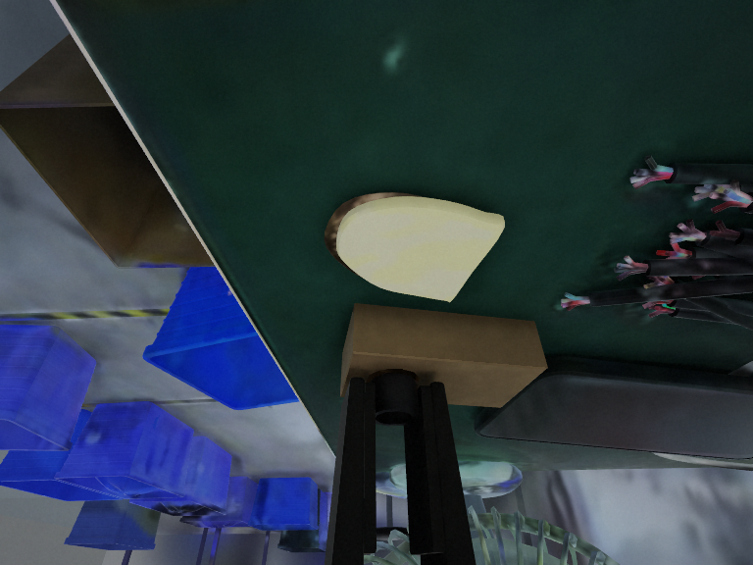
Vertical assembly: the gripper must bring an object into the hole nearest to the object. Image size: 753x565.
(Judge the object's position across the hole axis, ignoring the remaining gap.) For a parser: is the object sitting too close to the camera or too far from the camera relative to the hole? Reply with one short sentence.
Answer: It is too close to the camera.
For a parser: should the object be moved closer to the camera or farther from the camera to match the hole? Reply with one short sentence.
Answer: It should be moved farther from the camera.
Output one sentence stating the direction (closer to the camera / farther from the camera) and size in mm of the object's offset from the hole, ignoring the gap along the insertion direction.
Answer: The object is 3.9 mm closer to the camera.
